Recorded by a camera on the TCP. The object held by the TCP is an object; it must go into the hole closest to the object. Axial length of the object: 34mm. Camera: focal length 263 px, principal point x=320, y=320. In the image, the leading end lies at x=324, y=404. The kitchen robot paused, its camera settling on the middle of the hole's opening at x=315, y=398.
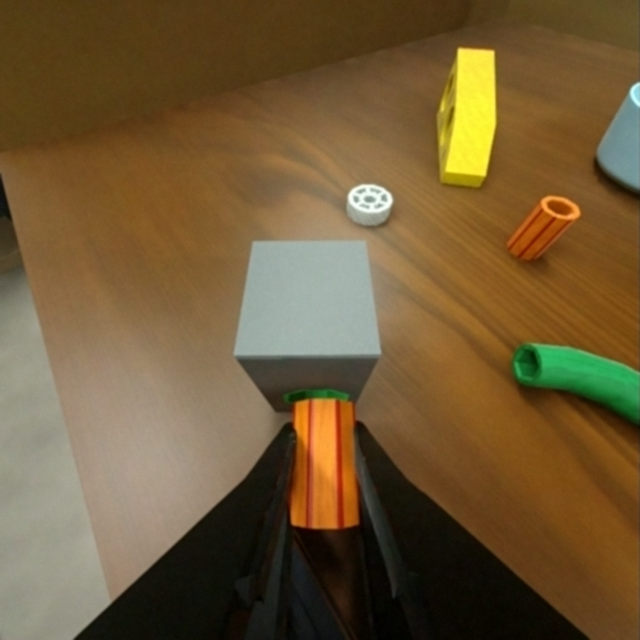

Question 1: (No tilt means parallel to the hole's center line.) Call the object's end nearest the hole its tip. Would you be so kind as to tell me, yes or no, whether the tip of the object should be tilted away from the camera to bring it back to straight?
Yes

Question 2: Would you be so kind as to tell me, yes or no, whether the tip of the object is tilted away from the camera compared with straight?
No

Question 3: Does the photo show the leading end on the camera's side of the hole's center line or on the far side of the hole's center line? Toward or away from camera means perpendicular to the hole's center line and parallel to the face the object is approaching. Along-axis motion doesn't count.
camera's side

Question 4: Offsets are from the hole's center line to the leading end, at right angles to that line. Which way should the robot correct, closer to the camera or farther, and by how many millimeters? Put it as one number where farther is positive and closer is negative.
+10.7 mm

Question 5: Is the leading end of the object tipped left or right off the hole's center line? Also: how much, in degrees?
right, 1 deg

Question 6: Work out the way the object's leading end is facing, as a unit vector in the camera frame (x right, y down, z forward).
[0.00, -0.88, 0.47]

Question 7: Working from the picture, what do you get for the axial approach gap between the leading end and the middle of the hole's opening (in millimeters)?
4.8 mm

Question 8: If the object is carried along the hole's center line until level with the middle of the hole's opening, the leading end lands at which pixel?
x=323, y=391

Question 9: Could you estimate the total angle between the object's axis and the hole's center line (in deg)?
2 deg
